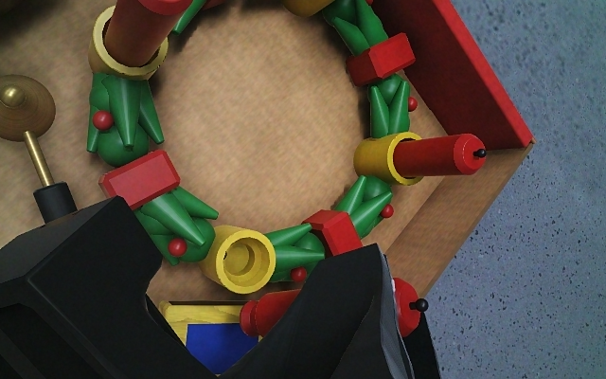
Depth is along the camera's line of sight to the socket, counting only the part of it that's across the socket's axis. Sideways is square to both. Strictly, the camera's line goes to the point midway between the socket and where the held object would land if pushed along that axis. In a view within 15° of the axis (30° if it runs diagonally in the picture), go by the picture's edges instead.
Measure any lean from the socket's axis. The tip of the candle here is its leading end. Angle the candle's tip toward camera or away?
away

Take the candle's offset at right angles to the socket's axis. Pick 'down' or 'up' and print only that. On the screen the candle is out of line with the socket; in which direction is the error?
down

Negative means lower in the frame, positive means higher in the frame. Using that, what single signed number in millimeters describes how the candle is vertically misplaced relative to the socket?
-17.1 mm

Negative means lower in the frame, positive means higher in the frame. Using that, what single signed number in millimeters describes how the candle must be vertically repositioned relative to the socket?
+17.1 mm

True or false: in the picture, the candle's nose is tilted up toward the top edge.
False

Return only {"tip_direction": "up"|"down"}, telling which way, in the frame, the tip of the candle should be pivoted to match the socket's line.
{"tip_direction": "up"}

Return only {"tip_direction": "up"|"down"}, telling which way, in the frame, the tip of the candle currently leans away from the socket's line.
{"tip_direction": "down"}
